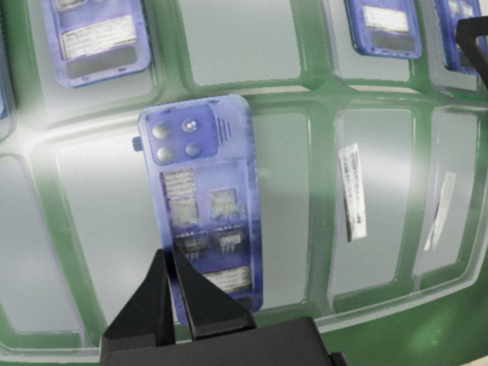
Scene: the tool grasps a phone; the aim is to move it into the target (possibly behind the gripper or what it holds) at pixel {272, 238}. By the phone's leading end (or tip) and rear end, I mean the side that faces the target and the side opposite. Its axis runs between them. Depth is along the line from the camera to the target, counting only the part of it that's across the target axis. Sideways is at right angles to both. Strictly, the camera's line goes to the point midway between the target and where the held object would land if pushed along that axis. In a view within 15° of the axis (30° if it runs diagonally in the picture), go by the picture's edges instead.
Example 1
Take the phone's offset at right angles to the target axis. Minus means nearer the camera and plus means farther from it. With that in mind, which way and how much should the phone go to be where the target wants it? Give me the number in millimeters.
+32.8 mm
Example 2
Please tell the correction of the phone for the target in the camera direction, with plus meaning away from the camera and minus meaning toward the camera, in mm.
+32.8 mm
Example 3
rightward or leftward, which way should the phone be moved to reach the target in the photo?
rightward
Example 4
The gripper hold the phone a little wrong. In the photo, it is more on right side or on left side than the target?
Left side
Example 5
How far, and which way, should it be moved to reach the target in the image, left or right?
31.0 mm right
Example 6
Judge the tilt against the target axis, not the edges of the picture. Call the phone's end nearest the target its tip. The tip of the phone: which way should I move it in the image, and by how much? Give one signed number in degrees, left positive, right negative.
-3.3°
